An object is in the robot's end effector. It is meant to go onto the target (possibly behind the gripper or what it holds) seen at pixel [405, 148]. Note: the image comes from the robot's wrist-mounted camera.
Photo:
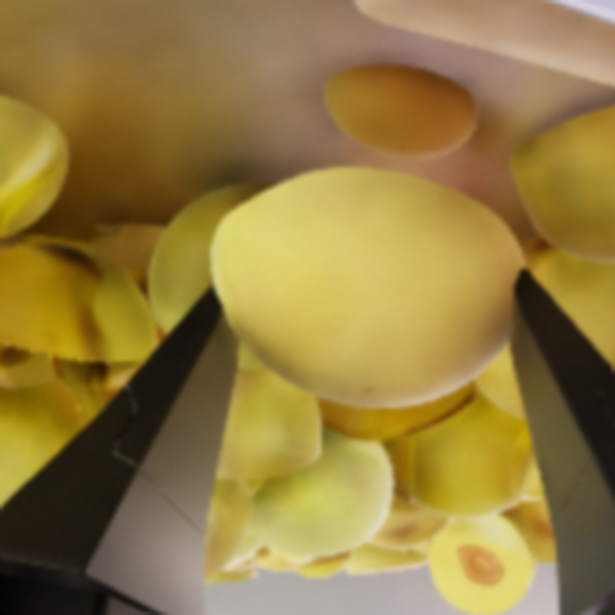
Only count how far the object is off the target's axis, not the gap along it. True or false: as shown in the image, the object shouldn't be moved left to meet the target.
True
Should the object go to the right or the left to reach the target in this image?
The right
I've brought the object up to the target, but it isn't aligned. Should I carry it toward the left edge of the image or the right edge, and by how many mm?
The right edge, 9.4 mm
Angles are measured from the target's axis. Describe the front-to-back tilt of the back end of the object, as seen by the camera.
Leaning toward the camera
